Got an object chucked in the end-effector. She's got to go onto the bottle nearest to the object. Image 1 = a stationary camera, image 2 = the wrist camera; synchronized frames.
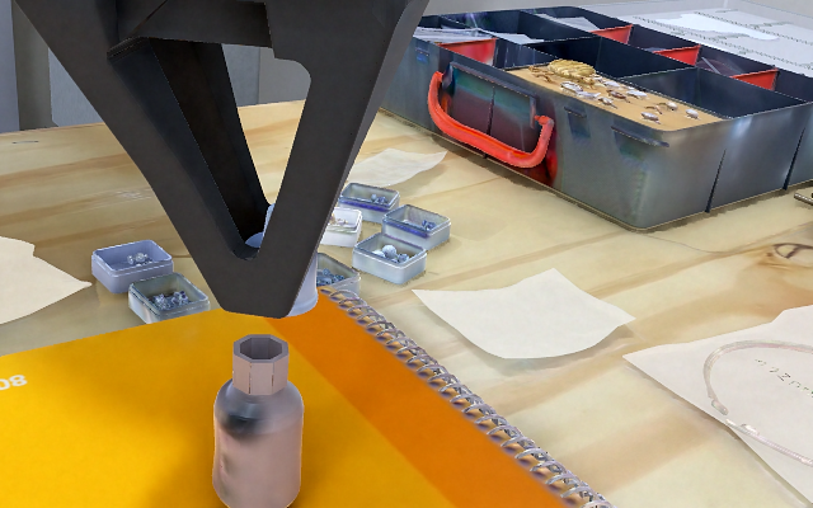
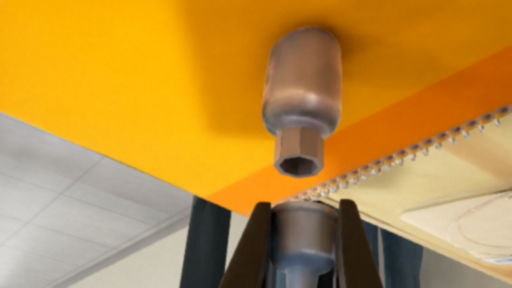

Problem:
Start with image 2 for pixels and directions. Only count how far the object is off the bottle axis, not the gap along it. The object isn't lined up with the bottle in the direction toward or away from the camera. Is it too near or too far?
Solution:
Too far

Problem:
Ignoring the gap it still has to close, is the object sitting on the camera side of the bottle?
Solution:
No

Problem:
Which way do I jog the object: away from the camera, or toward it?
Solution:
toward

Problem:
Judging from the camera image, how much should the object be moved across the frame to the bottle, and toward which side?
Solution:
2 mm toward the left

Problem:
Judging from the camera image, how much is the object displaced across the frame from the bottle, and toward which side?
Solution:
2 mm toward the right
